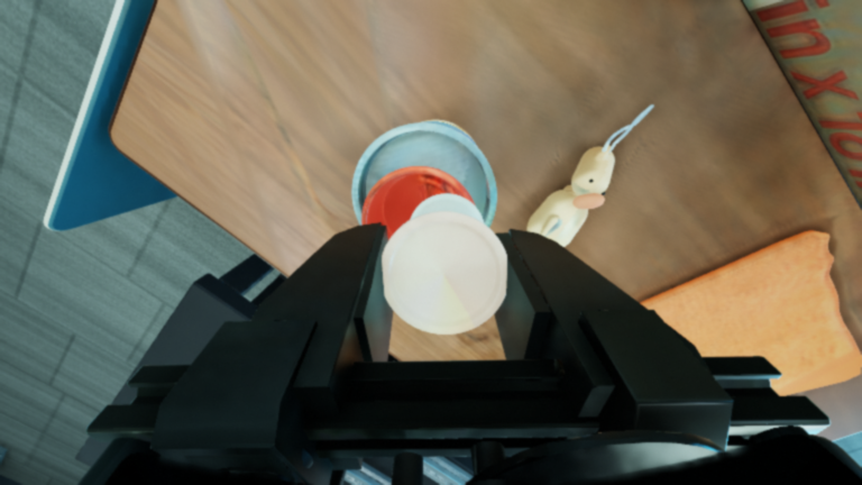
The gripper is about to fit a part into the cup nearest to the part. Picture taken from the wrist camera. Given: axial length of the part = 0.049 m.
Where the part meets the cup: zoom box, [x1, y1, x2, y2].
[320, 140, 600, 420]
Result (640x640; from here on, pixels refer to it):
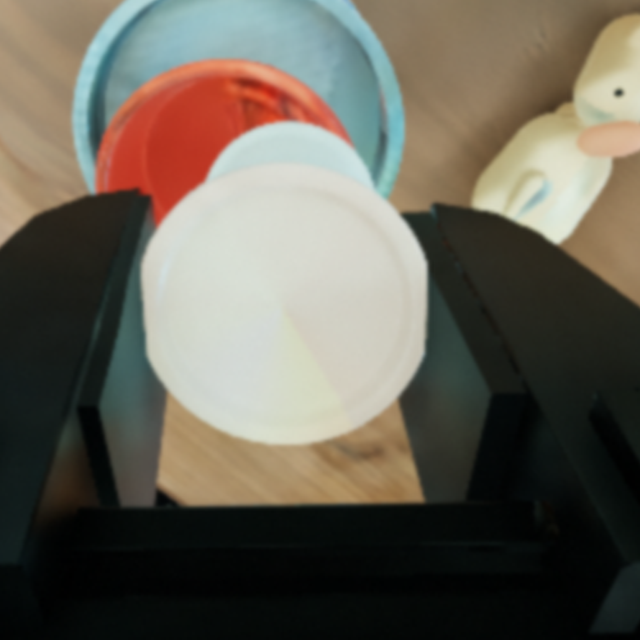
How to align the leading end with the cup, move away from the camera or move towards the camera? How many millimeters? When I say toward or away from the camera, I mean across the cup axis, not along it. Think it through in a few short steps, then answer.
Leading end at (288,209), cup at (226,198)
Gap along the axis ≈ 4.3 mm
Pushed straight in, it lands at (289,199)
Its miss has a component of 11.5 px towards the camera
Scale that way ≈ 5.32 px/mm
Offset = 11.5 / 5.32 = 2.2 mm
Answer: 2.2 mm away
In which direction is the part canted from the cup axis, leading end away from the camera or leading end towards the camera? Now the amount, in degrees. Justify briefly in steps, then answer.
Leading end at (288,209)
30 mm back along its center line: (285,258)
If it were straight, that would be at (280,296)
The difference has a component of 37.1 px towards the camera
At about 7.01 px/mm, that's 37.1 / 7.01 = 5.3 mm
Its tail end leans asin(5.3 / 30) = 10° that way, so its leading end points away from the camera
Answer: 10° away
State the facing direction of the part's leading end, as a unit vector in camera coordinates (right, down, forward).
[0.06, -0.24, 0.97]
